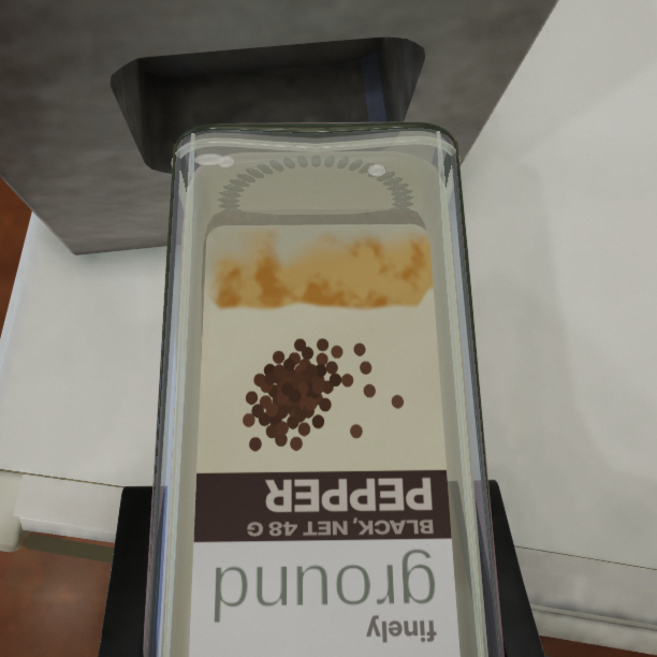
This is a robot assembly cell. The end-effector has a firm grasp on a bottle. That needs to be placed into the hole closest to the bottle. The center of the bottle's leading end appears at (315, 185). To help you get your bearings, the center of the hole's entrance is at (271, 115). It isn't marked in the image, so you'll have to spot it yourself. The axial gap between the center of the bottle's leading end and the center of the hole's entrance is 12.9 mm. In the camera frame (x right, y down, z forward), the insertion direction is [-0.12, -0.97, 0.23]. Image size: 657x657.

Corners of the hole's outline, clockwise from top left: (99, 60), (435, 32), (392, 154), (150, 177)

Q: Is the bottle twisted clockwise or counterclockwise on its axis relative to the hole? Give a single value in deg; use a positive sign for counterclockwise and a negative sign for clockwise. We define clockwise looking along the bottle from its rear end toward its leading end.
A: 1.5

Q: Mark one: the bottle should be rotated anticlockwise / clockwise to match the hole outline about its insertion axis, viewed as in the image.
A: clockwise
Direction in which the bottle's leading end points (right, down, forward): [-0.02, -0.92, 0.39]

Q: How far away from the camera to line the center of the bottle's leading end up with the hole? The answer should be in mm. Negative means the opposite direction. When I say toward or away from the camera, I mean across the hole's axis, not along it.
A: -1

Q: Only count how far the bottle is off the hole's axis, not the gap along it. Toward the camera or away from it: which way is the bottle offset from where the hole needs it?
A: Away

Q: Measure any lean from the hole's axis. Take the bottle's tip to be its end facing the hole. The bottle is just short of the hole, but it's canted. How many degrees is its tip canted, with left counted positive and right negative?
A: -5.8°

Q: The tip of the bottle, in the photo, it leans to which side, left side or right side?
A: right

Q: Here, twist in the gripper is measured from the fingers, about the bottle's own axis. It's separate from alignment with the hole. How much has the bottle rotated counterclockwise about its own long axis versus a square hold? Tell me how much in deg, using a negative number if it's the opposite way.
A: 1.5
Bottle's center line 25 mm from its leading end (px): (317, 328)
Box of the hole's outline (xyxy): [99, 32, 435, 177]

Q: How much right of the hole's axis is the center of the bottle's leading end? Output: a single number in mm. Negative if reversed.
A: 6
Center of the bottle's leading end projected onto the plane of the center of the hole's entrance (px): (306, 113)
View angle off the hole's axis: 66.2°

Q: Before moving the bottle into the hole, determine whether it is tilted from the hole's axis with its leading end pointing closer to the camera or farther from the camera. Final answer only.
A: Farther

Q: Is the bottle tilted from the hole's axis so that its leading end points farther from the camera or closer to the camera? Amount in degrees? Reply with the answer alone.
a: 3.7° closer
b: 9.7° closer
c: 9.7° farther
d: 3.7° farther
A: c
